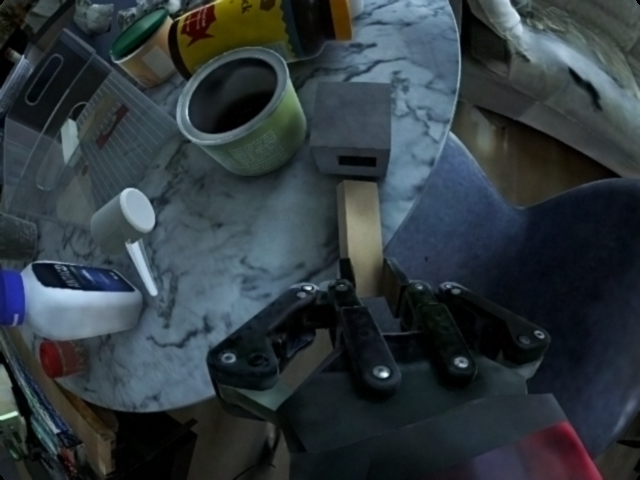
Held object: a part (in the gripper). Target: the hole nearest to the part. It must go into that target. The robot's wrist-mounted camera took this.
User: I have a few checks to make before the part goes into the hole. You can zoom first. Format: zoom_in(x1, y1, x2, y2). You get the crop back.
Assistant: zoom_in(260, 80, 480, 300)
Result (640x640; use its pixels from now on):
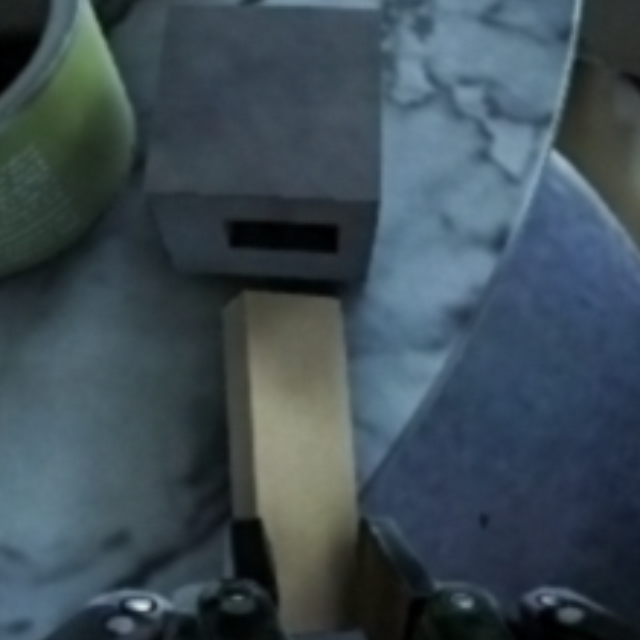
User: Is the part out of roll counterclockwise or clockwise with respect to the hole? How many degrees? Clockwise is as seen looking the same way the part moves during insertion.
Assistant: 26° clockwise
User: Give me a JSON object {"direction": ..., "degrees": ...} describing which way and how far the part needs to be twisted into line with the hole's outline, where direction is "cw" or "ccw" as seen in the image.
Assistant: {"direction": "ccw", "degrees": 26}
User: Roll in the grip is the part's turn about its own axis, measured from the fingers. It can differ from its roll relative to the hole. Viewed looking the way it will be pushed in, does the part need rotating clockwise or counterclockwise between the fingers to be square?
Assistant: counterclockwise
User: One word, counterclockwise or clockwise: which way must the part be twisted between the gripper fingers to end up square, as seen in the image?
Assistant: counterclockwise
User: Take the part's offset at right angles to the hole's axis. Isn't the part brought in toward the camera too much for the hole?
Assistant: No
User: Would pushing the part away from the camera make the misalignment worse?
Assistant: Yes
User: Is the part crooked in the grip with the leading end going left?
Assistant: yes
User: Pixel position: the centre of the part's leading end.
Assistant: [280, 303]
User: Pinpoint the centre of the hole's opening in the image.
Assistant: [281, 236]
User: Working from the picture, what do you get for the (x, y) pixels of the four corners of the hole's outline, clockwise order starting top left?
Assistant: [221, 219], [339, 225], [337, 253], [228, 247]
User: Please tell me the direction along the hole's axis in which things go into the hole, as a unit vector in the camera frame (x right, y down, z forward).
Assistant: [0.10, -0.99, 0.12]
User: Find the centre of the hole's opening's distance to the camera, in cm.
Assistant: 18.5 cm
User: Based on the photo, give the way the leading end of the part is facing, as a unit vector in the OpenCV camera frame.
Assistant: [-0.04, -0.99, 0.13]
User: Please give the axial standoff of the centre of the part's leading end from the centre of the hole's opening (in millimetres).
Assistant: 13.6
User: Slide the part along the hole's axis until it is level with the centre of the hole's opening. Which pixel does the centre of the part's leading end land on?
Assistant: [284, 250]
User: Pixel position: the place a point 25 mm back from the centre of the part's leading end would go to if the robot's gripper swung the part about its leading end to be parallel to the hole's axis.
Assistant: [272, 407]
